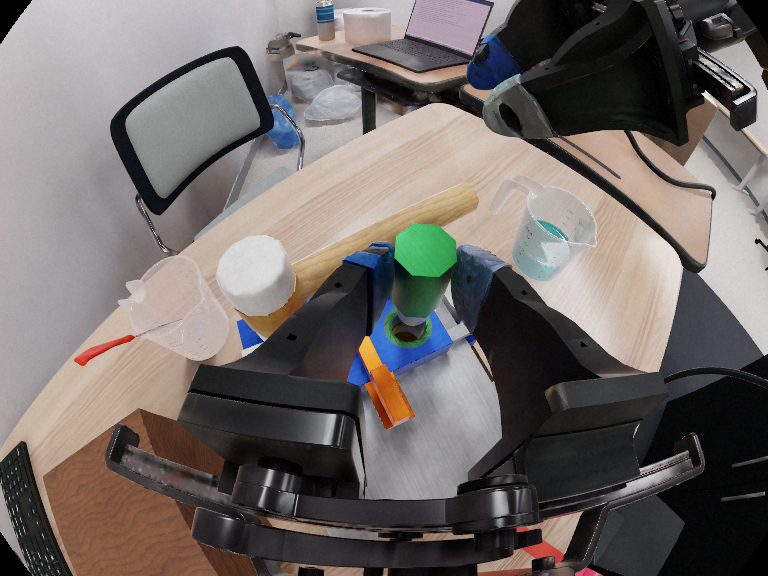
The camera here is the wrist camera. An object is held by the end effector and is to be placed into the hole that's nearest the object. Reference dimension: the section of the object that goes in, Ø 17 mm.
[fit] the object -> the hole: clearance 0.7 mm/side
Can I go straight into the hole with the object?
Not yet. Swing the object's top 6° farther from the camera, pivoting on its leading end. Move the object 1.2 mm left and 3.1 mm closer to the camera. Then push it straight in.
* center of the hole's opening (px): [408, 325]
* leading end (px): [412, 313]
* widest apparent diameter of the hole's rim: 35 px
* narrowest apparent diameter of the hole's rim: 32 px
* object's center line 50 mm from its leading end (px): [422, 267]
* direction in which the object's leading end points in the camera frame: [0.01, 0.43, 0.90]
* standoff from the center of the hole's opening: 9.8 mm
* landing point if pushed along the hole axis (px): [411, 321]
